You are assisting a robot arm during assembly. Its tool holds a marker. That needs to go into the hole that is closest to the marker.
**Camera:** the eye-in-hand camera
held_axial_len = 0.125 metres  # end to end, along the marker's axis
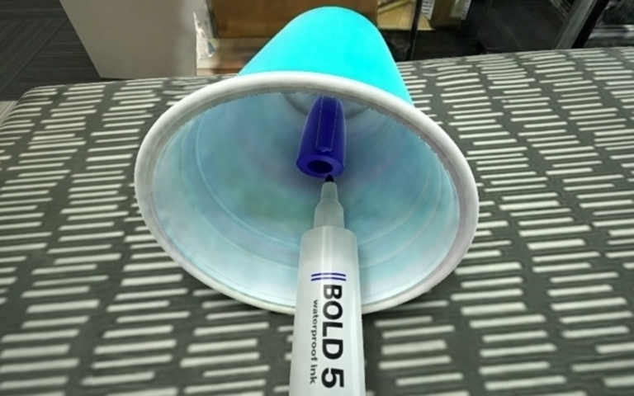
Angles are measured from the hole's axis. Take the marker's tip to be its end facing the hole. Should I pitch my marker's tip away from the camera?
No.
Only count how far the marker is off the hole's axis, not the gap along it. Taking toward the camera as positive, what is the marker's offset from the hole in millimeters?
3.6 mm
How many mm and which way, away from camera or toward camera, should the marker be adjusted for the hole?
3.6 mm away from the camera.
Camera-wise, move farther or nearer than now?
Farther
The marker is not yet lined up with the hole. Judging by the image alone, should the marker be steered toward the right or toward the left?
Toward the left
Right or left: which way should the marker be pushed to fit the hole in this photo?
It should be pushed to the left.
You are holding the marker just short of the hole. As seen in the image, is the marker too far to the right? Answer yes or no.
Yes
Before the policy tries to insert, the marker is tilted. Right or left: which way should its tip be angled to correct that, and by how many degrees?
Right, 3 degrees
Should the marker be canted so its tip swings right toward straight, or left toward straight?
Right
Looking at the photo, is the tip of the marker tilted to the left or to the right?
To the left.
